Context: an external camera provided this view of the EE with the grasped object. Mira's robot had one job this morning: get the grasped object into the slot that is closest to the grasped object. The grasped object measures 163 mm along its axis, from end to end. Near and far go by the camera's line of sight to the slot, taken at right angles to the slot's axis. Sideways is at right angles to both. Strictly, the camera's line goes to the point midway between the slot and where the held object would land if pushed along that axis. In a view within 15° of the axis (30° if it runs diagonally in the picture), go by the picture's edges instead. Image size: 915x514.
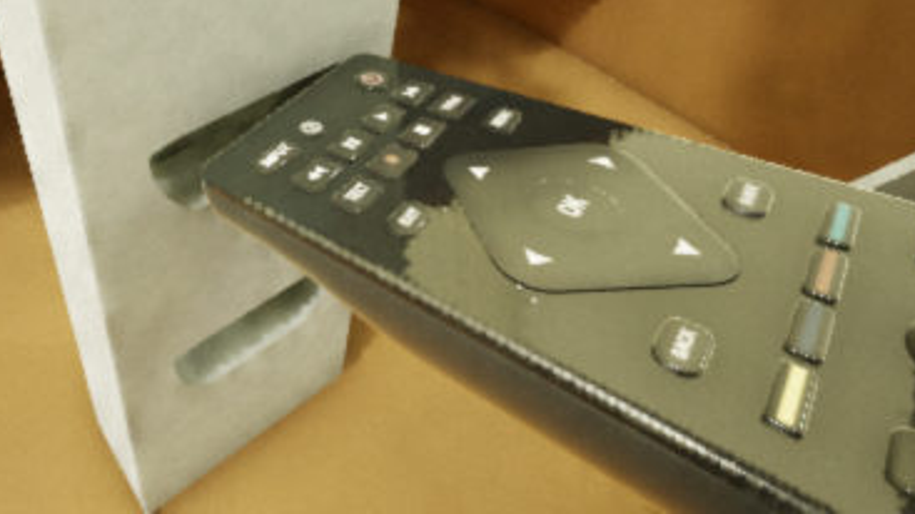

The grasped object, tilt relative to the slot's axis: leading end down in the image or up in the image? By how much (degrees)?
13° down

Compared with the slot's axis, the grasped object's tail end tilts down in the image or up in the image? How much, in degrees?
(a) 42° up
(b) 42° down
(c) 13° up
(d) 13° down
c

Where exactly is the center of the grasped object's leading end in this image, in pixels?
[285, 140]

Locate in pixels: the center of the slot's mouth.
[260, 139]

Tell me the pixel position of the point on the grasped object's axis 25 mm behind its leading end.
[398, 188]

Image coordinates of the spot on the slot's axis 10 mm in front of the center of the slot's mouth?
[292, 164]

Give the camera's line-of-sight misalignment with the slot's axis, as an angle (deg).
55

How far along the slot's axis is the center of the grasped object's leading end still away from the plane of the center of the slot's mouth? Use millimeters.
5.5 mm

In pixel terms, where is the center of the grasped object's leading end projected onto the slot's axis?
[277, 152]

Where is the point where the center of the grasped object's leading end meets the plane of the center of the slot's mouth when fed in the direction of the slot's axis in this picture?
[268, 127]
